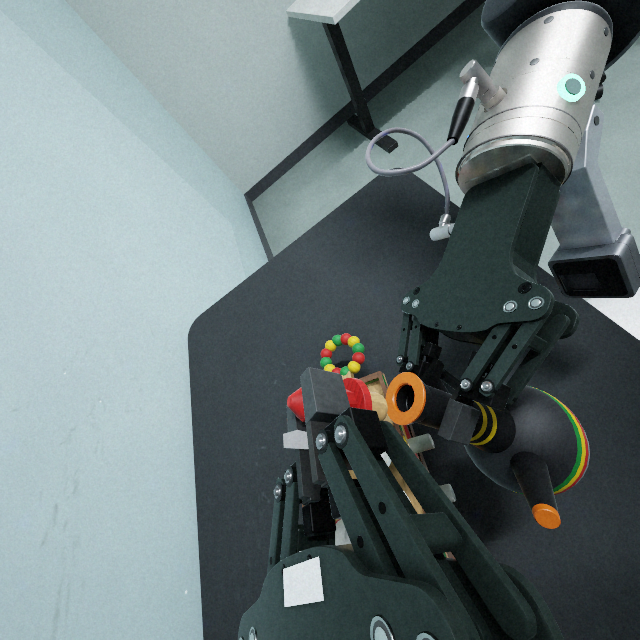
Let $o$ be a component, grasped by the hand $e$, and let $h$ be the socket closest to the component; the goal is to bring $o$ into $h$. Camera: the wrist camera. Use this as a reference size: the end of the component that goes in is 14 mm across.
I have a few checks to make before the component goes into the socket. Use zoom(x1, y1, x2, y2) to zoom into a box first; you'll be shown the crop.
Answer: zoom(220, 290, 470, 540)
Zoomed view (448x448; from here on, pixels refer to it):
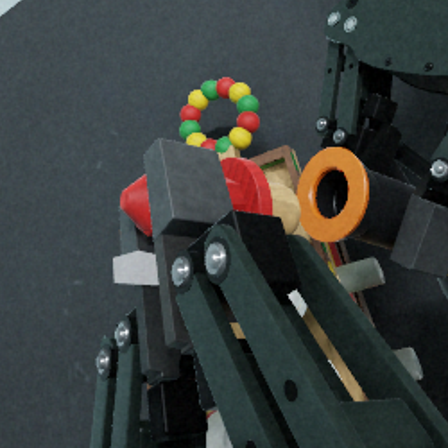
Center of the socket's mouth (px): [327, 192]
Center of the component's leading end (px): [283, 211]
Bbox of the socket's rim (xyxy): [310, 167, 346, 218]
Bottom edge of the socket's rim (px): [322, 218]
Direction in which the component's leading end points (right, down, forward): [0.85, 0.21, 0.48]
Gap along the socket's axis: 20.9 mm
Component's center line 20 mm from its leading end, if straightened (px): [219, 192]

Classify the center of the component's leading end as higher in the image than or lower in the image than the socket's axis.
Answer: Lower

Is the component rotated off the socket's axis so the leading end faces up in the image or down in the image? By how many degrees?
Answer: 9° up

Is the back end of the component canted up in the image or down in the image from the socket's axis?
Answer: Down

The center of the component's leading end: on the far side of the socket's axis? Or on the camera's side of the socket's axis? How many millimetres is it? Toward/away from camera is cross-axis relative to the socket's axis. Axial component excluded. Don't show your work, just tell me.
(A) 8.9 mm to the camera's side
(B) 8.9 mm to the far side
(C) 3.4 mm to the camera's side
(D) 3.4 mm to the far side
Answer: A

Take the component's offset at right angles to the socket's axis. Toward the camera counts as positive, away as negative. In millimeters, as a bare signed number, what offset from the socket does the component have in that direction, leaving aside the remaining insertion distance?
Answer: 8.9

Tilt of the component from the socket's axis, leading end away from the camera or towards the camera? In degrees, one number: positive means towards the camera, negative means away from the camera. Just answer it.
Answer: -5

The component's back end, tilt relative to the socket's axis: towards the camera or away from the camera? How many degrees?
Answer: 5° towards
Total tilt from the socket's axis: 10°
